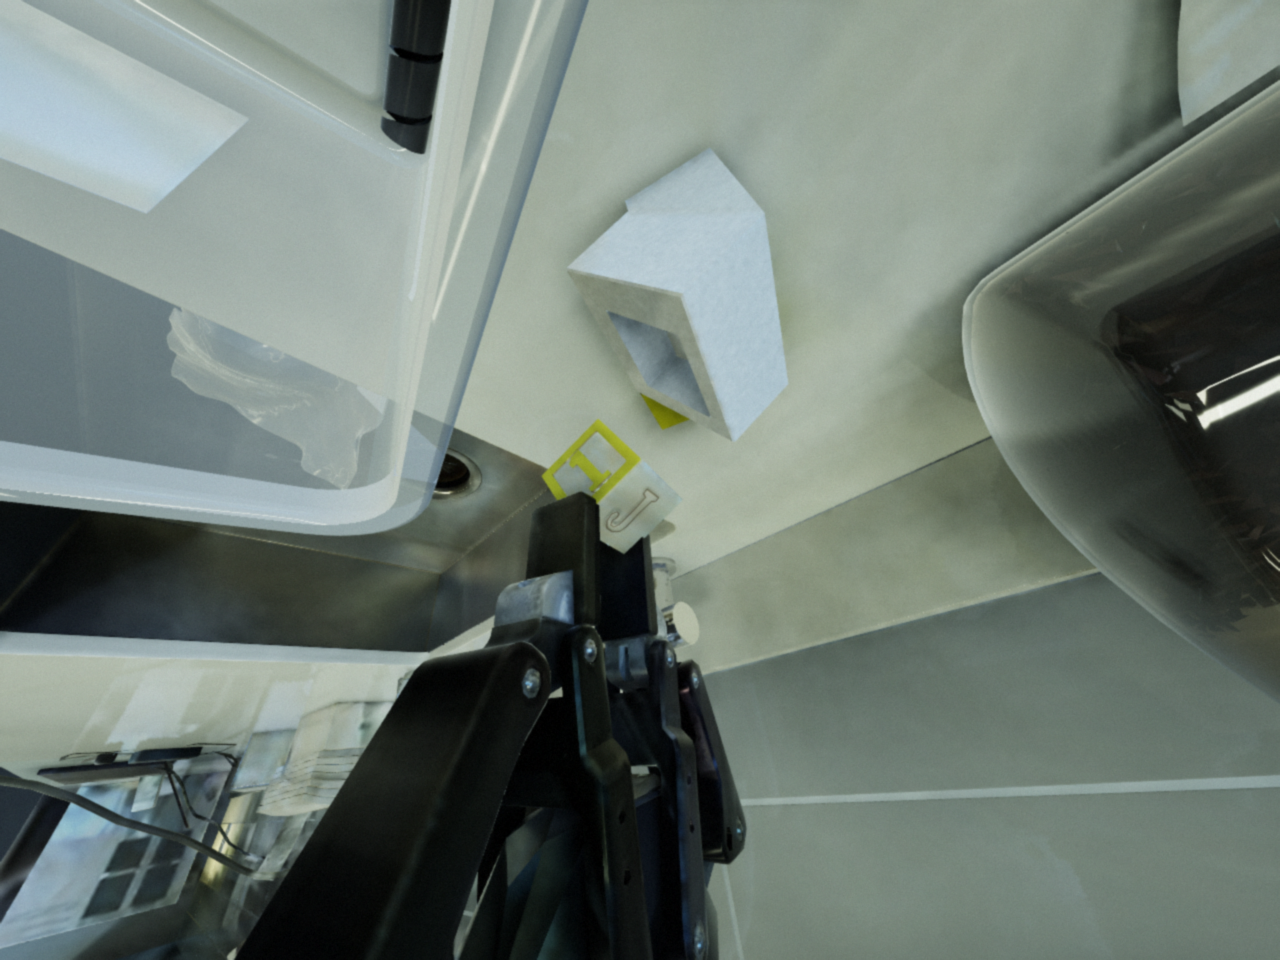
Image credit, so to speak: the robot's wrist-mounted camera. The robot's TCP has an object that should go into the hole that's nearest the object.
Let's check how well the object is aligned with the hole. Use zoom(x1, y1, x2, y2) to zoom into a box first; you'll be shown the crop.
zoom(520, 200, 880, 560)
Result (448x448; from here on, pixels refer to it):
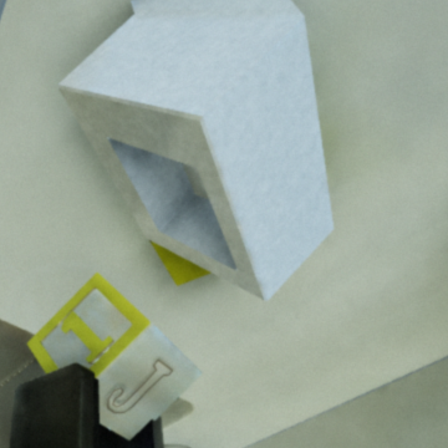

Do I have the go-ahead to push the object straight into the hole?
Not yet. Tilt the object's rear end 9° towards the camera, pivoting on its leading end. Twist it 3° clockwise, as seen from its rear end. Move the object 18.0 mm left and 9.9 mm towards the camera. Then slide it straight in.

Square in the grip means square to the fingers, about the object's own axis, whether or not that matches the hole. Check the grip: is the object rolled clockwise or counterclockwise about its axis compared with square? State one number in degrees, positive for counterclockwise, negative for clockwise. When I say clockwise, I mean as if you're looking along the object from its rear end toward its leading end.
+3
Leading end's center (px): (150, 323)
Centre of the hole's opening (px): (173, 205)
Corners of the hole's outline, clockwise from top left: (107, 137), (196, 166), (238, 271), (159, 232)
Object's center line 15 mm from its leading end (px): (114, 360)
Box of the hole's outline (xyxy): [107, 137, 238, 271]
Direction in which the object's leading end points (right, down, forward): [0.69, -0.72, -0.03]
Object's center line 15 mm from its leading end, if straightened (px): (114, 360)
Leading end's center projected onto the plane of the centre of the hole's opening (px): (210, 261)
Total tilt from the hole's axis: 9°
